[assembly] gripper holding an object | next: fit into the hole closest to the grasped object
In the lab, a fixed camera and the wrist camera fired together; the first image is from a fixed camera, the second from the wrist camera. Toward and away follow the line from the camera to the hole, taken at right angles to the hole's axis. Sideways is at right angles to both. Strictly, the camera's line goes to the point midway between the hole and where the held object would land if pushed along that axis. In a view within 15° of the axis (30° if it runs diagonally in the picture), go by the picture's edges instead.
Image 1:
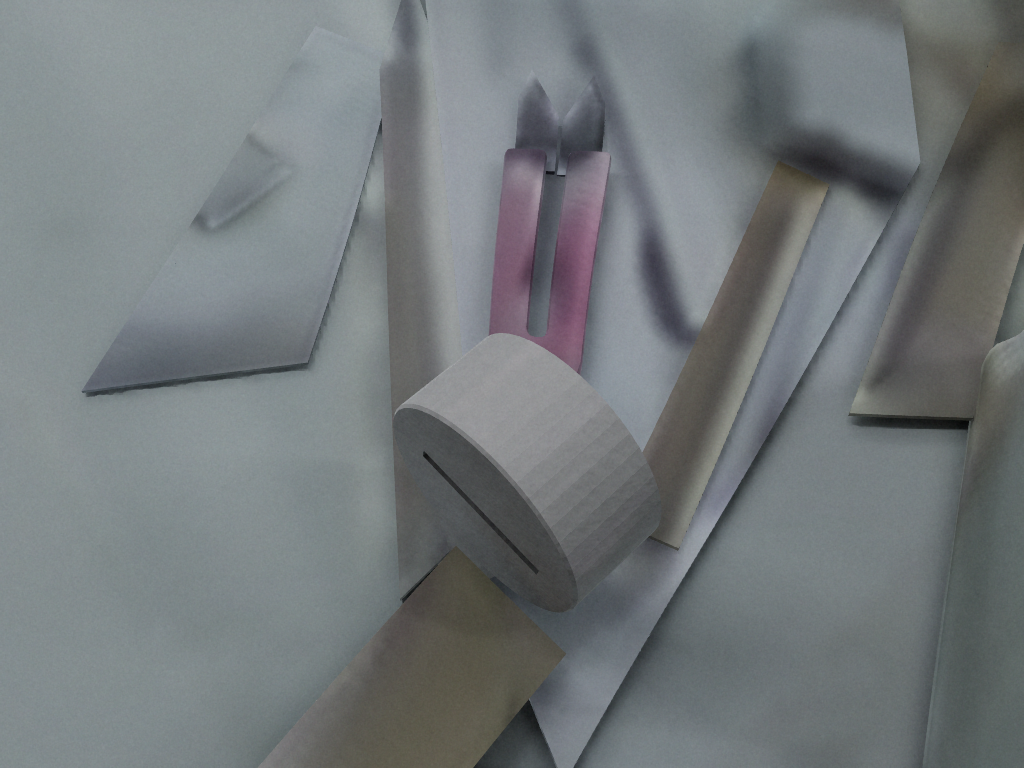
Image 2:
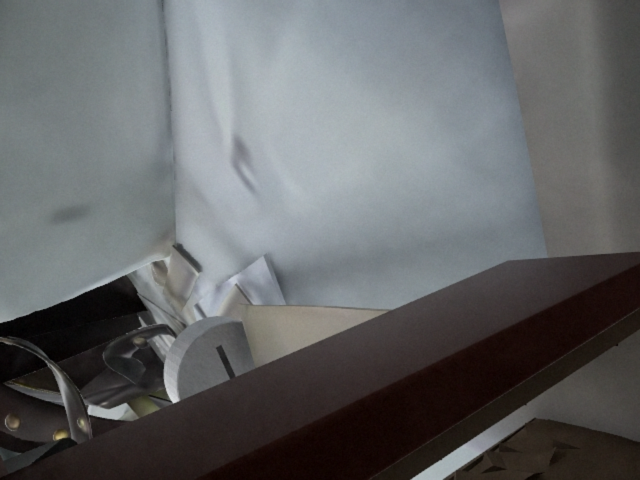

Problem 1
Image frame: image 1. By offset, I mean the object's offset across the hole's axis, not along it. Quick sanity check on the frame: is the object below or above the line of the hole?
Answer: Below

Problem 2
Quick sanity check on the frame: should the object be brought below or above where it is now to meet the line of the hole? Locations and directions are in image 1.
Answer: Above

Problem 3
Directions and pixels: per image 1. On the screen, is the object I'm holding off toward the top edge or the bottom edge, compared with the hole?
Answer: bottom

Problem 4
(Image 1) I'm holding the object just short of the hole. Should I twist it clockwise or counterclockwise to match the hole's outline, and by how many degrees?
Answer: Counterclockwise, 9 degrees.

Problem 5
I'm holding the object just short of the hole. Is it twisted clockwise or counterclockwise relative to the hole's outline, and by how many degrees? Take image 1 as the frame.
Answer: Clockwise, 9 degrees.

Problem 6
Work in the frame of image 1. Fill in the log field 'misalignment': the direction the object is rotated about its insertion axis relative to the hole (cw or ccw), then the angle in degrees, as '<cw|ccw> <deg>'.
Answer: cw 9

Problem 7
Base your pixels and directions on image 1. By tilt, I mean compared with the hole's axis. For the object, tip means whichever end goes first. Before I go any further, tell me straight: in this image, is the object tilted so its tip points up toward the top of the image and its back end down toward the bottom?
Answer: Yes

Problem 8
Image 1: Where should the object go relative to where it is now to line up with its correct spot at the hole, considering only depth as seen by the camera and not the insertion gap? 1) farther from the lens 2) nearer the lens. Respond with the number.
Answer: 2

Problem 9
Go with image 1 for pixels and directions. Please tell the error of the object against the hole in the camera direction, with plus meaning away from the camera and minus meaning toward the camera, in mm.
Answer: +10.0 mm

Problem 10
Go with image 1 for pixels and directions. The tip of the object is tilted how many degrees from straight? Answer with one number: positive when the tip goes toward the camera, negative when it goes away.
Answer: -6°

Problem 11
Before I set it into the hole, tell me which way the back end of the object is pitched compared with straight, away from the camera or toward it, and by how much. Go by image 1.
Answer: Toward the camera by 6°
